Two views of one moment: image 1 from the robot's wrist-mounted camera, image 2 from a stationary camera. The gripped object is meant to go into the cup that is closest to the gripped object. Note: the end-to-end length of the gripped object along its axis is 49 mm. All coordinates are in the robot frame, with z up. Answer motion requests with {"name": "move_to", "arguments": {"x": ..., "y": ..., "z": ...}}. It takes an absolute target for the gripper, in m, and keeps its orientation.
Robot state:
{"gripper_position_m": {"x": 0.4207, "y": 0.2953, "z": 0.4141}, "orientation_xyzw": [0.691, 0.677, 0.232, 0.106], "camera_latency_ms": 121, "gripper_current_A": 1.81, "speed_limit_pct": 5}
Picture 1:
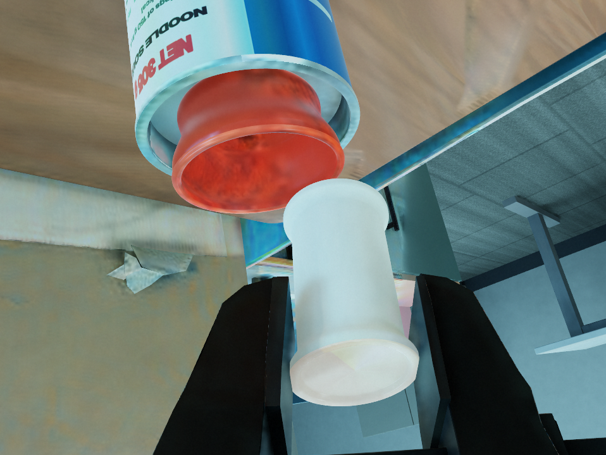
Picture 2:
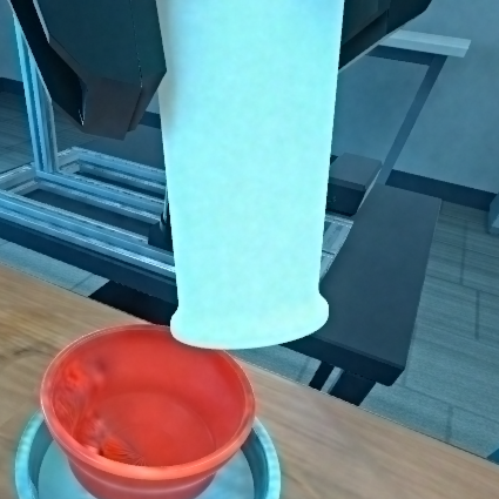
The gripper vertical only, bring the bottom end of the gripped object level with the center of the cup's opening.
{"name": "move_to", "arguments": {"x": 0.4207, "y": 0.2953, "z": 0.3992}}
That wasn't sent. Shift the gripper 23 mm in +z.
{"name": "move_to", "arguments": {"x": 0.4207, "y": 0.2953, "z": 0.4371}}
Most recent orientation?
[0.691, 0.677, 0.232, 0.106]
